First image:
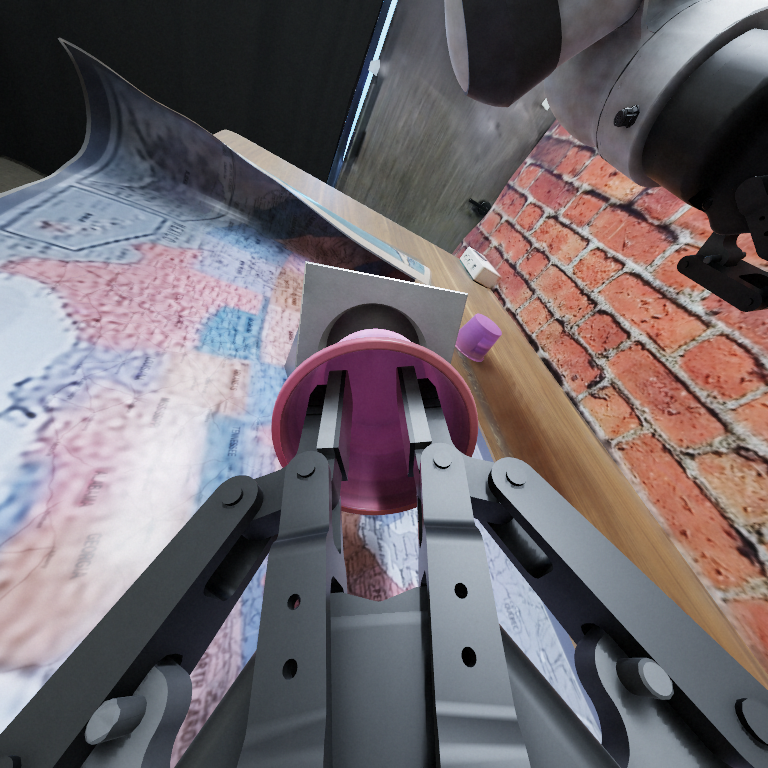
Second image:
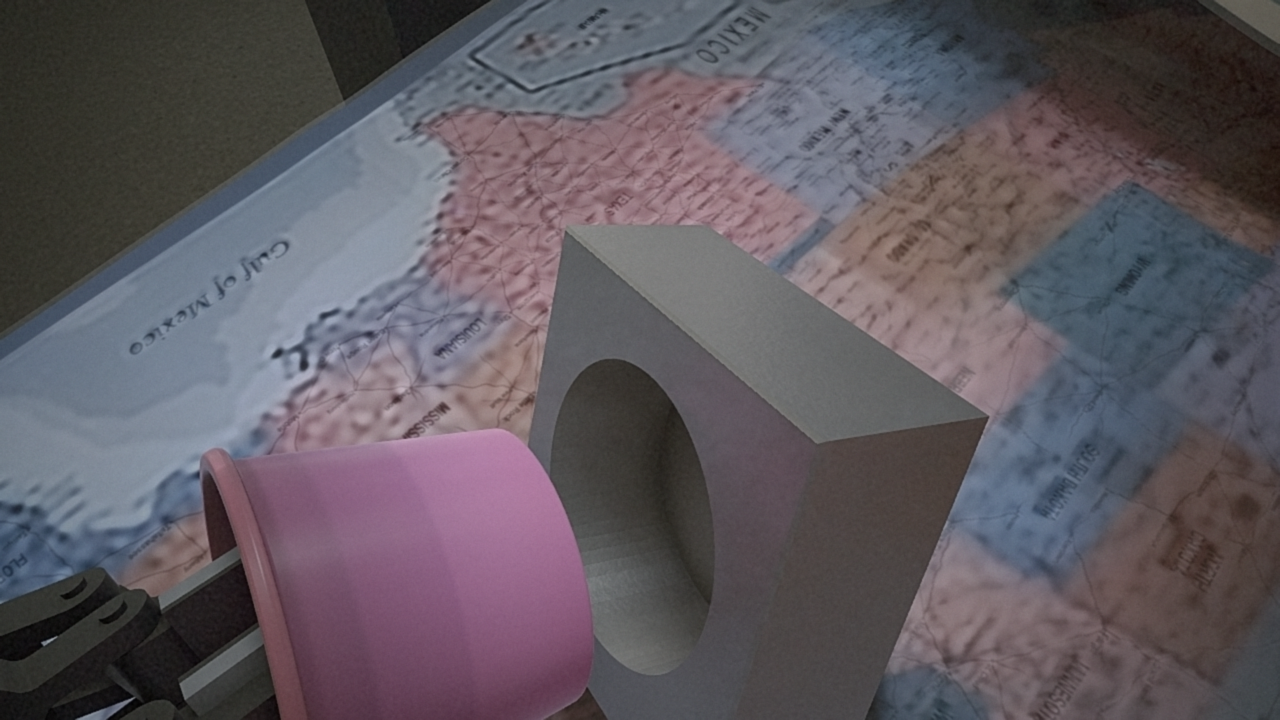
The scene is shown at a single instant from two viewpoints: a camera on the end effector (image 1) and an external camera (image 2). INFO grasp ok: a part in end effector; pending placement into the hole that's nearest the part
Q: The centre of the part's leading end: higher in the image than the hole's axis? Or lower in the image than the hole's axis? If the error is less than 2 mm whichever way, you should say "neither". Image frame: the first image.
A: Lower
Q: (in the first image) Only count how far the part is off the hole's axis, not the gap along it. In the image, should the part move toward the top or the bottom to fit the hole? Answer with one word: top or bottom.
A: top
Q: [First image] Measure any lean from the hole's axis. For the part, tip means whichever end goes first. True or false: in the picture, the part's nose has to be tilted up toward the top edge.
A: False
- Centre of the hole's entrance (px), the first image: [373, 361]
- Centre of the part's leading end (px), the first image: [375, 381]
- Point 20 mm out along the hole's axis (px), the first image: [372, 368]
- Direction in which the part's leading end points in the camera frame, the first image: [-0.03, -0.39, 0.92]
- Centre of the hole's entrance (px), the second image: [621, 514]
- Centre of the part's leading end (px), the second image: [527, 564]
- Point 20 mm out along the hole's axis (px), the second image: [535, 530]
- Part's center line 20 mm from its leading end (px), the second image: [430, 595]
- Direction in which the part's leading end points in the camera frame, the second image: [0.85, -0.19, 0.49]
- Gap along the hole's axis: 21.8 mm
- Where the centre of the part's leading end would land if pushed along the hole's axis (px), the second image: [620, 545]
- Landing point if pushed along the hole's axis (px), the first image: [375, 371]
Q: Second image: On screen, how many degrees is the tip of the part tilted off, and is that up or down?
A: 6°, up
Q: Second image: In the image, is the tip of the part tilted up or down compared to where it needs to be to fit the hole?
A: up
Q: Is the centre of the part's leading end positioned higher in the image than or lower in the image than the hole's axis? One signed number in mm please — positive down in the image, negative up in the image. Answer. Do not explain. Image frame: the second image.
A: 6.2
